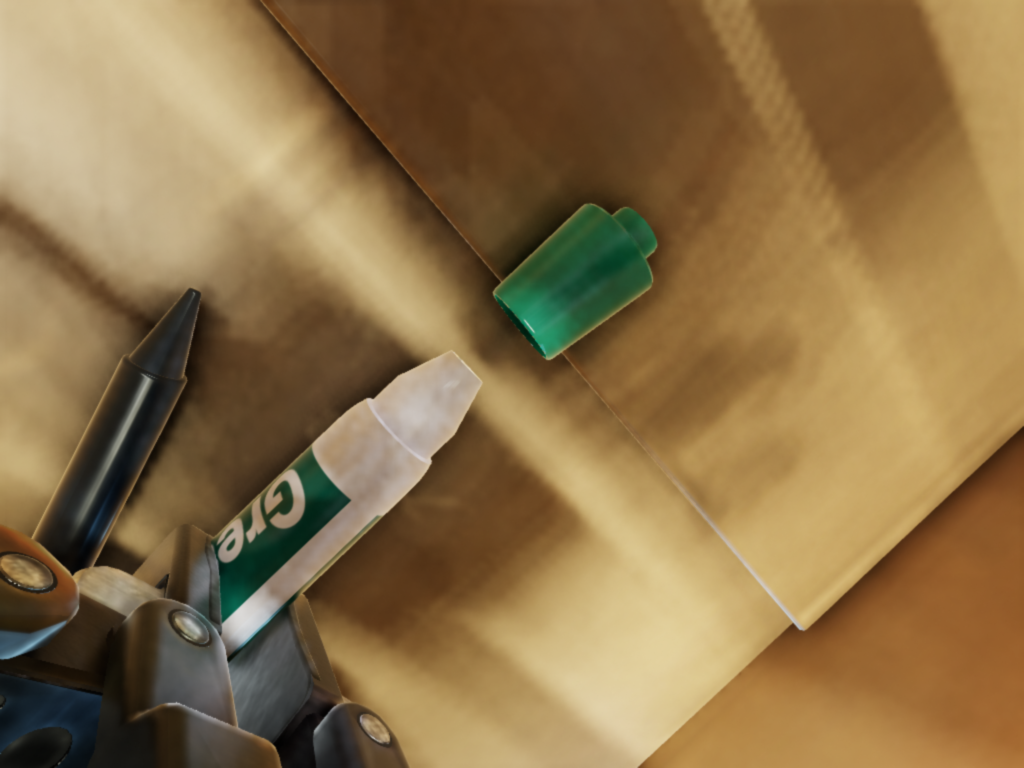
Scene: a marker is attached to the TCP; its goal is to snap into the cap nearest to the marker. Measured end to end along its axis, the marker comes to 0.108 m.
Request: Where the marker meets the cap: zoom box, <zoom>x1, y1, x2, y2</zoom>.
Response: <zoom>270, 180, 670, 580</zoom>
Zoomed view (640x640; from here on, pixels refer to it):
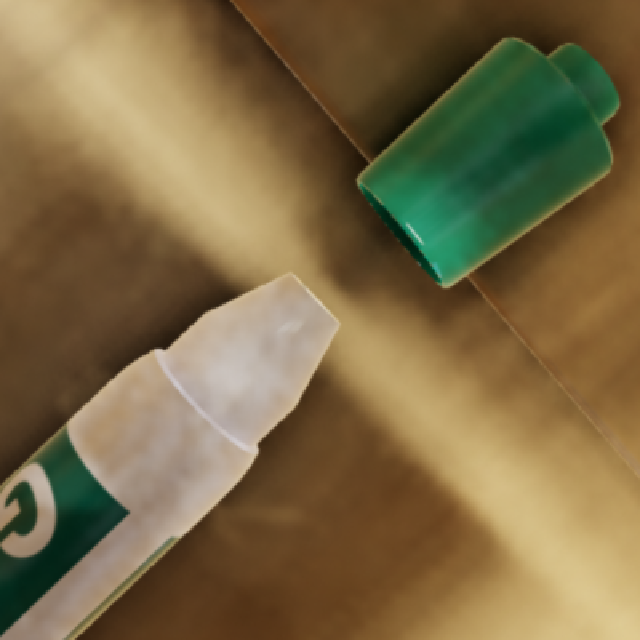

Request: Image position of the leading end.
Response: [315, 298]

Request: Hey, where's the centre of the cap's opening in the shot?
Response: [400, 234]

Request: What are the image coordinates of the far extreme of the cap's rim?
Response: [396, 237]

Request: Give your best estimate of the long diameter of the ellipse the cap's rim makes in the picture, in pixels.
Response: 130 px

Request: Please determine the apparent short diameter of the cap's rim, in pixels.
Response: 11 px

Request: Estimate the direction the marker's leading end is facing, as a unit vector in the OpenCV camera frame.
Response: [0.72, -0.69, 0.00]

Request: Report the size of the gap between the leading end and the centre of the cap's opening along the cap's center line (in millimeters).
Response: 12.0 mm

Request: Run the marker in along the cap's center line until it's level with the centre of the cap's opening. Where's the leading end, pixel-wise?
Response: [398, 229]

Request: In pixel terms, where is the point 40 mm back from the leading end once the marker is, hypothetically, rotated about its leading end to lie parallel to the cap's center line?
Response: [36, 528]

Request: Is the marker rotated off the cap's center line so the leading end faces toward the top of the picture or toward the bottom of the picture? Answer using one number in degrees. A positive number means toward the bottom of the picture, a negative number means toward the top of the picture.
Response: -4.1

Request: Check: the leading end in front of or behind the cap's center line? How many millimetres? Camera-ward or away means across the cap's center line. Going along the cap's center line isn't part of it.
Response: Can't tell exactly from this view: probably between 7.0 mm in front and 3.0 mm behind. A closer look or another angle would help.
